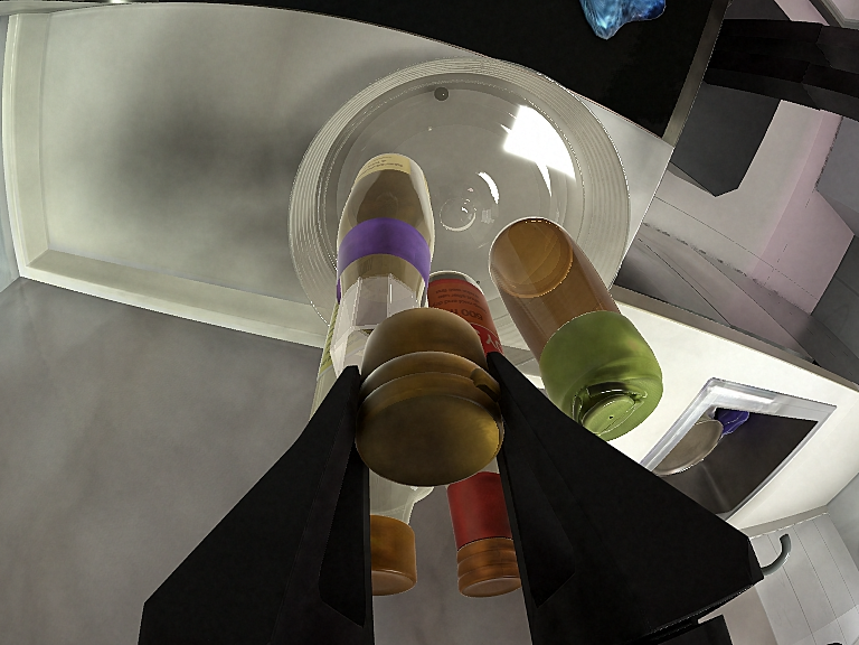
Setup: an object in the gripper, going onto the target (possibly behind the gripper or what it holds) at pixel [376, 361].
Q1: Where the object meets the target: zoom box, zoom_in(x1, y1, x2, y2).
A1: zoom_in(260, 270, 570, 580)
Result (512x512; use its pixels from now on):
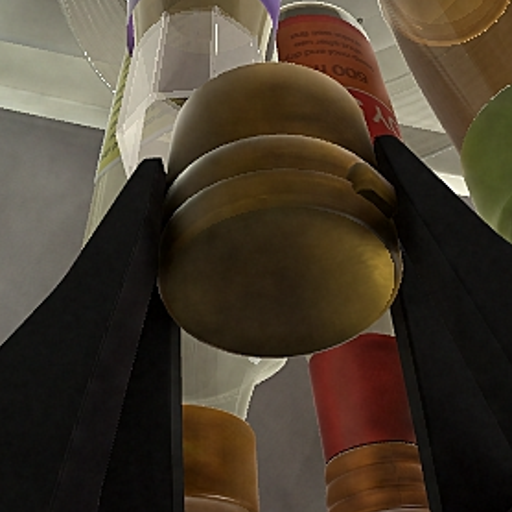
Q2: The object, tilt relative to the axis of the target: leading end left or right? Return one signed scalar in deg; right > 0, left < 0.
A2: 0
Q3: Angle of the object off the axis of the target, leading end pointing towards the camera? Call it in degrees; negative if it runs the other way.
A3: -3
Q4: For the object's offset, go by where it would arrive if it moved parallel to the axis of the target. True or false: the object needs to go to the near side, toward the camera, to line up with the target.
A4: False
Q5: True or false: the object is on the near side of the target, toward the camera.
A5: True
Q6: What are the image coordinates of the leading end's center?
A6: [269, 145]
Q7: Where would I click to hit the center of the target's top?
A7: [192, 151]
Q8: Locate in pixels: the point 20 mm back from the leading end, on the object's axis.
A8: [276, 225]
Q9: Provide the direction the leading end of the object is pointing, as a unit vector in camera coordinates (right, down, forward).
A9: [-0.06, -0.53, 0.85]
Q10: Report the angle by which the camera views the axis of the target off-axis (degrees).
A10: 40
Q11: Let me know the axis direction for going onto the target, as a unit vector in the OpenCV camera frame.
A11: [-0.06, -0.56, 0.82]
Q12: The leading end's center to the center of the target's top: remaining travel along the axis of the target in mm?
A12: 3.6 mm
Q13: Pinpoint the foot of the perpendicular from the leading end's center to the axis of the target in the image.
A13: [191, 164]
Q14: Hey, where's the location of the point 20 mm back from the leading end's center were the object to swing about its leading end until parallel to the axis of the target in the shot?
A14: [276, 229]
